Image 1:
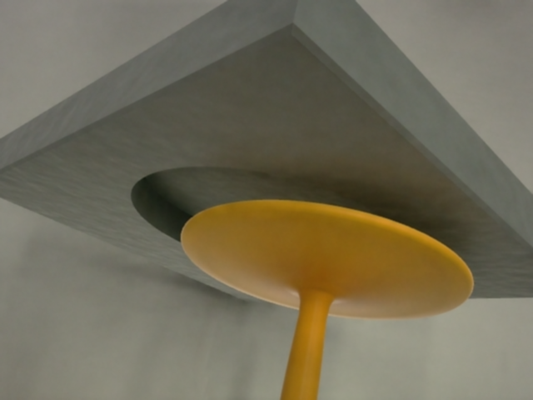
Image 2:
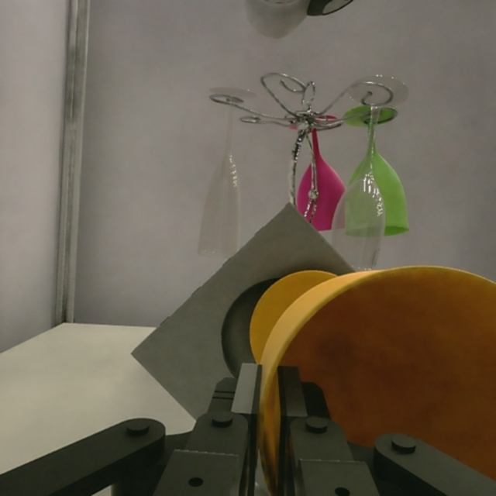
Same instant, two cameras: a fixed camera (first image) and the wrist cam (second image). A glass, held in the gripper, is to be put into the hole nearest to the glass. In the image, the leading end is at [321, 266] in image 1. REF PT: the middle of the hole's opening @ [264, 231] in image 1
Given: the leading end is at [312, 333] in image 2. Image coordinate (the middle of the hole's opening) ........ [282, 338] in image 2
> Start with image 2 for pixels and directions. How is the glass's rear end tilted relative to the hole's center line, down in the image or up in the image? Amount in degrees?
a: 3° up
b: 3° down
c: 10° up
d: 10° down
a

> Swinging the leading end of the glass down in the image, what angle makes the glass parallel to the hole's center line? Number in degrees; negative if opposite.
-3

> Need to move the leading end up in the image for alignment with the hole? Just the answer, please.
No

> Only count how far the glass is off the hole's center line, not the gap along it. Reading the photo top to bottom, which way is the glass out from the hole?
Toward the top
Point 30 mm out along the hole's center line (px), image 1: [241, 337]
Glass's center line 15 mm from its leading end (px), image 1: [311, 321]
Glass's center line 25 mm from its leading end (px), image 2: [319, 339]
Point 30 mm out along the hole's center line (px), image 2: [288, 350]
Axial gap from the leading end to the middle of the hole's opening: 8.5 mm
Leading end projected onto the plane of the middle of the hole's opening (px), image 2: [309, 330]
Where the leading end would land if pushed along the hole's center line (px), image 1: [326, 236]
